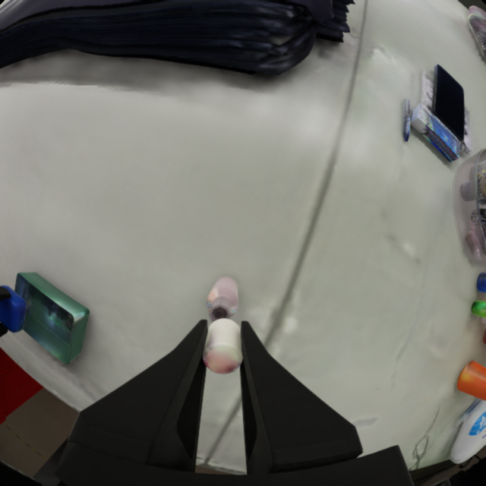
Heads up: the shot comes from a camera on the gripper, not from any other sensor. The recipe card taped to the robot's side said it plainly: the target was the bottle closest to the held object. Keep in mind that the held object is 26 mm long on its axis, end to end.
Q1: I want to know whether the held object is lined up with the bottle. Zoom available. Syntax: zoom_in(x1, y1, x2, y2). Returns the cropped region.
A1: zoom_in(170, 260, 270, 360)
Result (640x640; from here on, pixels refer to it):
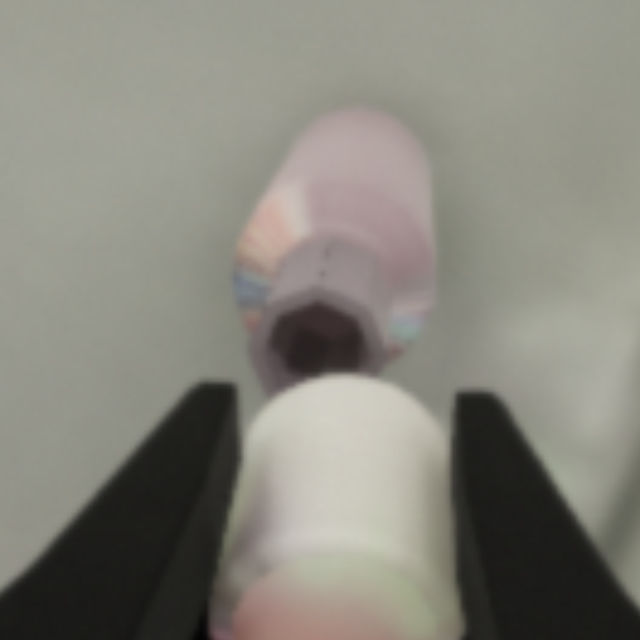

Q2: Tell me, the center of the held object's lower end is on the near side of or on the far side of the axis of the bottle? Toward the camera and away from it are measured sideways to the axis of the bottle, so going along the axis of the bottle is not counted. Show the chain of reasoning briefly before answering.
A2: Leading end at [346, 461], bottle at [317, 353]
Gap along the axis ≈ 15.7 mm
Pushed straight on, it lands at [354, 403]
Its miss has a component of 42.3 px to the far side
Scale that way ≈ 10.4 px/mm
Offset = 42.3 / 10.4 = 4.1 mm
Final answer: Far side

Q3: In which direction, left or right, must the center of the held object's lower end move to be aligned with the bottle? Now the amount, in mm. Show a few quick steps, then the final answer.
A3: Leading end at [346, 461], bottle at [317, 353]
Gap along the axis ≈ 15.7 mm
Pushed straight on, it lands at [354, 403]
Its miss has a component of 44.7 px right
Scale that way ≈ 11.09 px/mm
Offset = 44.7 / 11.09 = 4.0 mm
Final answer: 4.0 mm left

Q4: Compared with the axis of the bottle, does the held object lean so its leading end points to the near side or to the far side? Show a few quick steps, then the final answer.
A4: Leading end at [346, 461]
20 mm back along its center line: [337, 592]
If it were straight, that would be at [334, 559]
The difference has a component of 32.9 px to the far side
At about 12.91 px/mm, that's 32.9 / 12.91 = 2.5 mm
Its tail end leans asin(2.5 / 20) = 7° that way, so its leading end points to the near side
Final answer: Near side

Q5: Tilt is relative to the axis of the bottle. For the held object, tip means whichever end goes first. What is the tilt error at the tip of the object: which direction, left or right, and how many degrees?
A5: Left, 2°

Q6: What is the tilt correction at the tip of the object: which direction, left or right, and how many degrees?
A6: Right, 2°

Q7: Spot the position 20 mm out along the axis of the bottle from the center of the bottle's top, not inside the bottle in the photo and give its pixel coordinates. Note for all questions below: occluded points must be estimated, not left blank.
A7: [301, 423]

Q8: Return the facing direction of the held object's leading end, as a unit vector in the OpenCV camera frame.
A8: [-0.04, -0.10, 0.99]
